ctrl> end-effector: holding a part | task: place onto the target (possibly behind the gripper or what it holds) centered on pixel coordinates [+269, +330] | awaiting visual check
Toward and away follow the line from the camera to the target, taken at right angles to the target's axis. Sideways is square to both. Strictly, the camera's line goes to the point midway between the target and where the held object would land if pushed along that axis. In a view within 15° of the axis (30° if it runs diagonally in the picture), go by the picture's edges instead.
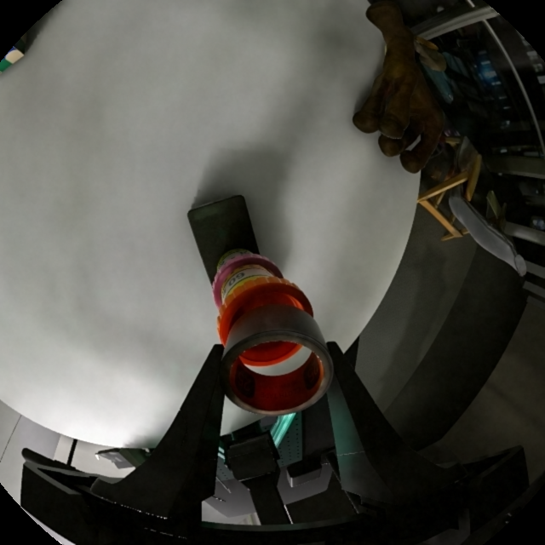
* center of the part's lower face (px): (275,346)
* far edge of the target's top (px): (285,361)
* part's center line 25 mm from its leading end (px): (277,379)
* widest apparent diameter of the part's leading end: 95 px
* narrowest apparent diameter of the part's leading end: 78 px
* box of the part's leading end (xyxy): [227, 303, 321, 381]
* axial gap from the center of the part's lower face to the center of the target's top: 7.3 mm
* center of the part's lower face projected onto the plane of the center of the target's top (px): (270,338)
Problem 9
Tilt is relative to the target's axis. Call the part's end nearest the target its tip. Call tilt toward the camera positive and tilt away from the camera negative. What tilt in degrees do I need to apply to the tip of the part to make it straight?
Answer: +10°
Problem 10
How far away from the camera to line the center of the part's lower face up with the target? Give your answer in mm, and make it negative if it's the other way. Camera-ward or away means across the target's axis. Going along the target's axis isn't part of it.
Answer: -5.1
